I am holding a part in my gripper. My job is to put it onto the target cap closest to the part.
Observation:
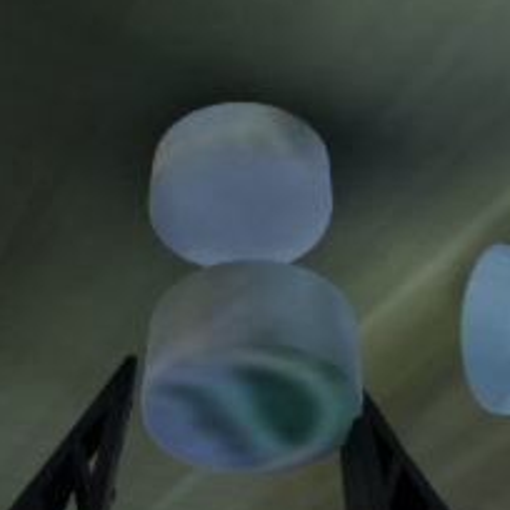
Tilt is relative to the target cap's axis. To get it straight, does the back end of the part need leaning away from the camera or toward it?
Away from the camera
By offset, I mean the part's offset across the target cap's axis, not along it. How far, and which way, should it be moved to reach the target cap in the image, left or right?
2.9 mm left
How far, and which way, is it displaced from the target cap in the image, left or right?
2.9 mm right
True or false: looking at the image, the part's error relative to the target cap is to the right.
True
